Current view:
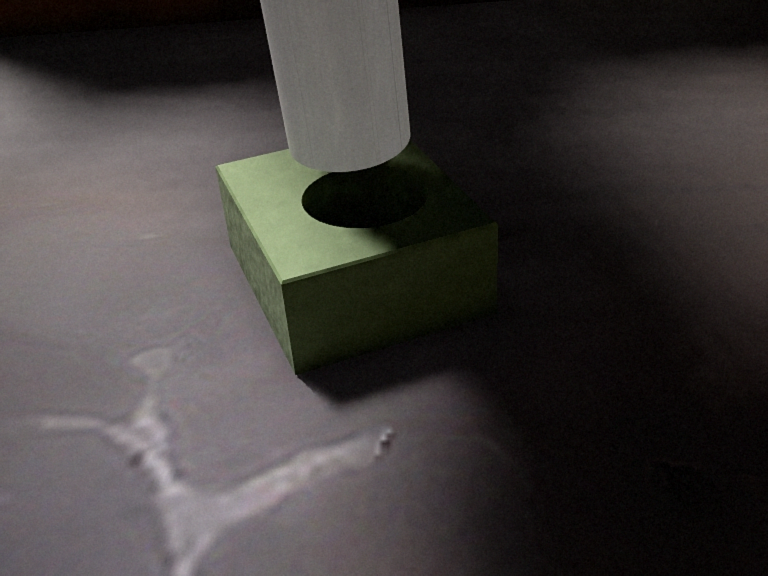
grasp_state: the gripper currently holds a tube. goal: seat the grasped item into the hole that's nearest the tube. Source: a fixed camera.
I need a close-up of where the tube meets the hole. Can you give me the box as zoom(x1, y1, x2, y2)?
zoom(210, 0, 580, 370)
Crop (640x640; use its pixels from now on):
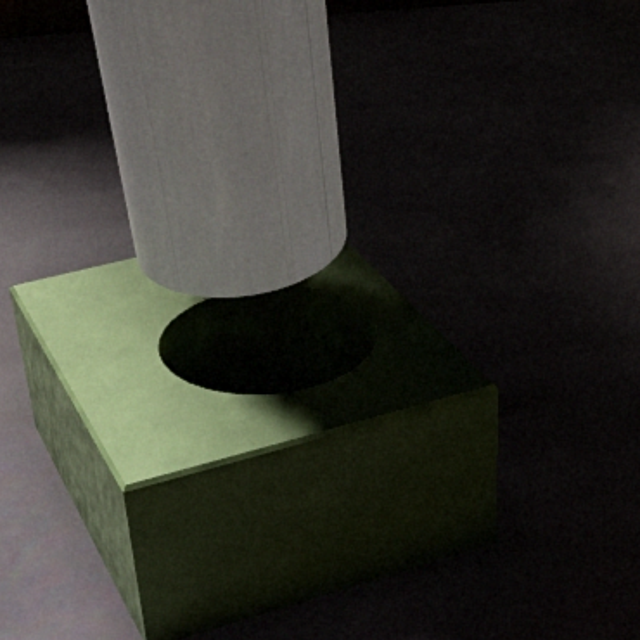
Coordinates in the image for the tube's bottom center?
[241, 240]
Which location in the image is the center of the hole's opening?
[267, 337]
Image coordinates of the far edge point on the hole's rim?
[262, 286]
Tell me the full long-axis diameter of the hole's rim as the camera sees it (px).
219
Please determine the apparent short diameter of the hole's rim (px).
107
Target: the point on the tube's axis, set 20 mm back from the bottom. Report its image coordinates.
[221, 104]
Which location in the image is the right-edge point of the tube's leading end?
[346, 227]
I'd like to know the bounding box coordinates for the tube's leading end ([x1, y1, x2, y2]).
[136, 189, 345, 297]
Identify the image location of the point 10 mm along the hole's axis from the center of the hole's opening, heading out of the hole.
[262, 271]
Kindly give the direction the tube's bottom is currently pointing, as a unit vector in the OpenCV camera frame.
[0.10, 0.77, 0.63]
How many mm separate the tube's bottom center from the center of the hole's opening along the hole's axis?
10.6 mm
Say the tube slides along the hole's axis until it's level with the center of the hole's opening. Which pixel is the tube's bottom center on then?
[247, 309]
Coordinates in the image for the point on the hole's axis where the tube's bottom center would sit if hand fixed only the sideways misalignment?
[261, 267]
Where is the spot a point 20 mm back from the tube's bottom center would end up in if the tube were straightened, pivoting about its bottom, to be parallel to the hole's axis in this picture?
[228, 100]
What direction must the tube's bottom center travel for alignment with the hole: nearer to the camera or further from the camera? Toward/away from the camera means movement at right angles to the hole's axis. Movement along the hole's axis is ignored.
nearer
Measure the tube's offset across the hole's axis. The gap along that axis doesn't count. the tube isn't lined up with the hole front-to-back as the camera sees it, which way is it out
back, away from the camera
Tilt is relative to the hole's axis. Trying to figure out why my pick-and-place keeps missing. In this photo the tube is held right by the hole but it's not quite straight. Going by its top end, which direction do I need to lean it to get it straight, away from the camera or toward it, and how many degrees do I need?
Away from the camera, 4°
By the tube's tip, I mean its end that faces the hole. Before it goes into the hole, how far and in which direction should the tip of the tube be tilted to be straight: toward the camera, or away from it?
4° toward the camera
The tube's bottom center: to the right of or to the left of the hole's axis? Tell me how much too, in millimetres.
2.5 mm left
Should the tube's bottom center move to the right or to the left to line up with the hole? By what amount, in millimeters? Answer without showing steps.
2.5 mm right
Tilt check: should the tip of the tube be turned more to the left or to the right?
left
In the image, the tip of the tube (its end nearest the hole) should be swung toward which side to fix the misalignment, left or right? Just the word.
left
